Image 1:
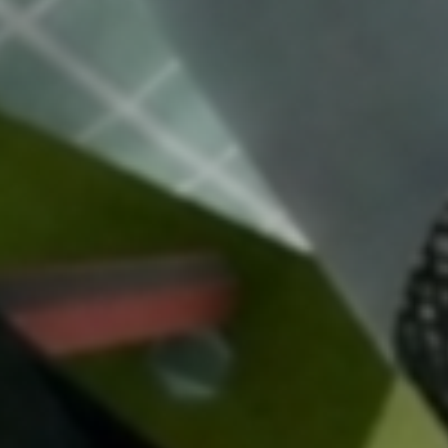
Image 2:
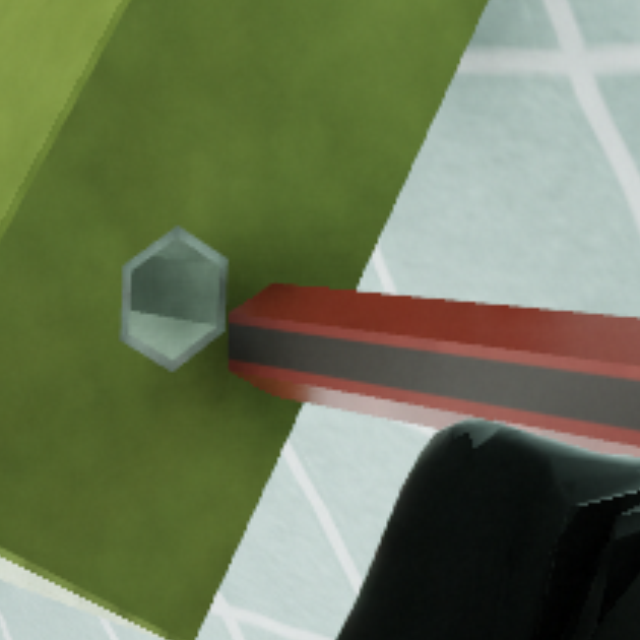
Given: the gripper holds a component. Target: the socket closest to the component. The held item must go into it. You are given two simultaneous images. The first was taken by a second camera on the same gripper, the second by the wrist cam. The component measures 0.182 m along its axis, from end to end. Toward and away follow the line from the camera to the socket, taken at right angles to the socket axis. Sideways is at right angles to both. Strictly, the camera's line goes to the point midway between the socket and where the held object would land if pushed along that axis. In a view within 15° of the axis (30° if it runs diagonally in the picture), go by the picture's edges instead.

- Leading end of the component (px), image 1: [205, 289]
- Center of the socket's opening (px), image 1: [192, 358]
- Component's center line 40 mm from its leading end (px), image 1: [56, 309]
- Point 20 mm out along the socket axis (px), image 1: [131, 326]
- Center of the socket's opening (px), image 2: [175, 298]
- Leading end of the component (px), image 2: [272, 339]
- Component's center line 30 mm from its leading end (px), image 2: [495, 372]
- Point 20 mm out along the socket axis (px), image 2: [357, 328]
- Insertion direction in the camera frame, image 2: [-0.70, 0.01, 0.71]
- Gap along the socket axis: 3.5 mm
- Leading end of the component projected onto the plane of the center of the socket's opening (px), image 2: [243, 333]
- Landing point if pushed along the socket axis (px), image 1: [214, 295]

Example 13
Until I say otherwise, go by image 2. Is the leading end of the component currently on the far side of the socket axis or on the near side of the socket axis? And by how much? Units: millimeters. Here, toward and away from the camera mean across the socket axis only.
Far side, 6.5 mm

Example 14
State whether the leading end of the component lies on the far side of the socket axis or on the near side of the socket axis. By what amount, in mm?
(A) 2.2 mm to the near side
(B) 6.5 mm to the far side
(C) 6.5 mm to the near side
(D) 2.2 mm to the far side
B

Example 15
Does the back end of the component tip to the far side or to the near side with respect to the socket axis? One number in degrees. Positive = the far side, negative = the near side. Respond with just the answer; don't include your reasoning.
-12

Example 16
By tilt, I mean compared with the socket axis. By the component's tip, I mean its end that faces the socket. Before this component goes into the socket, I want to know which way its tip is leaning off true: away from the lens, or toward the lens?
Away from the lens

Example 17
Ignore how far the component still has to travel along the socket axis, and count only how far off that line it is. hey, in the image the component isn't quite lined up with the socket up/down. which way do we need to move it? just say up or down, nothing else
up

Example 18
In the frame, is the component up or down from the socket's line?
It's down from the line in the frame.

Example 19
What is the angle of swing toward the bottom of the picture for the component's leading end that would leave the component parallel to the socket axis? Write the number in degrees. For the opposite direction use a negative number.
-1
